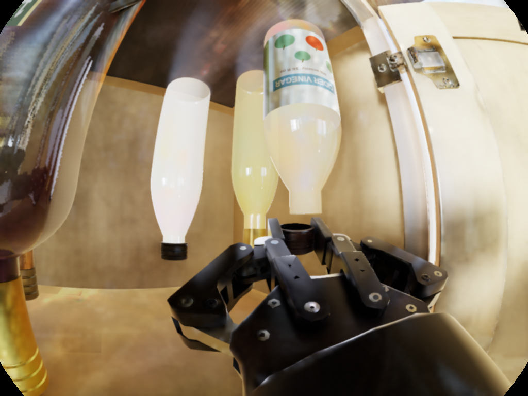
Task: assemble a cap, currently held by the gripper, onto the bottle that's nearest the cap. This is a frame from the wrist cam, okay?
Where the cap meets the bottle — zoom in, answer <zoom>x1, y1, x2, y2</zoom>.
<zoom>240, 190, 340, 290</zoom>
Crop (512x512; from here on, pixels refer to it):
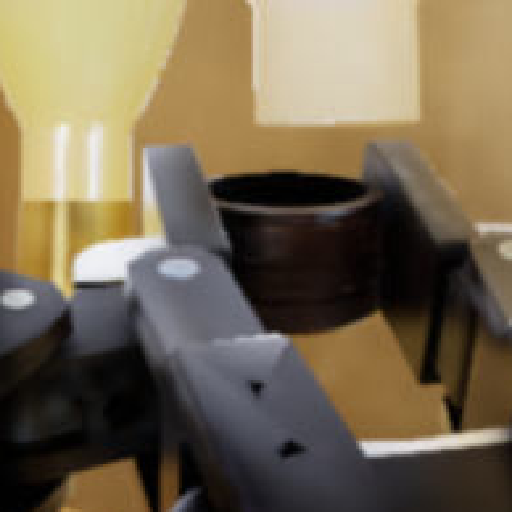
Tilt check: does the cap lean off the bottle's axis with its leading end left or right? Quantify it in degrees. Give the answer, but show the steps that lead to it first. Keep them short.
Leading end at [286, 188]
10 mm back along its center line: [284, 253]
If it were straight, that would be at [286, 256]
The difference has a component of 1.5 px left
At about 6.69 px/mm, that's 1.5 / 6.69 = 0.2 mm
Its rear end leans asin(0.2 / 10) = 1° that way, so its leading end points right
Answer: right, 1 degree
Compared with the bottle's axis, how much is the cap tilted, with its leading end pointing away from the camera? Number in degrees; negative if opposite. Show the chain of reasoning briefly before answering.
If it were straight, the cap would be seen about 90° from end-on
It's seen about 102° from end-on
Its rear end leans 102 - 90 = 12° away from the camera, so its leading end points towards the camera
Answer: -12
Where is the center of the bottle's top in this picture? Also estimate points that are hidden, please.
[337, 122]
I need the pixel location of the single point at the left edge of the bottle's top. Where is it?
[254, 123]
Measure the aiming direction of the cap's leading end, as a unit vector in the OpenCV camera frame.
[-0.01, -1.00, -0.08]
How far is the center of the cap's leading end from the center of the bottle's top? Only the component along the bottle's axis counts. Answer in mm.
9.9 mm
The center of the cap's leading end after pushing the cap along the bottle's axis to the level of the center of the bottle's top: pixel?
[285, 122]
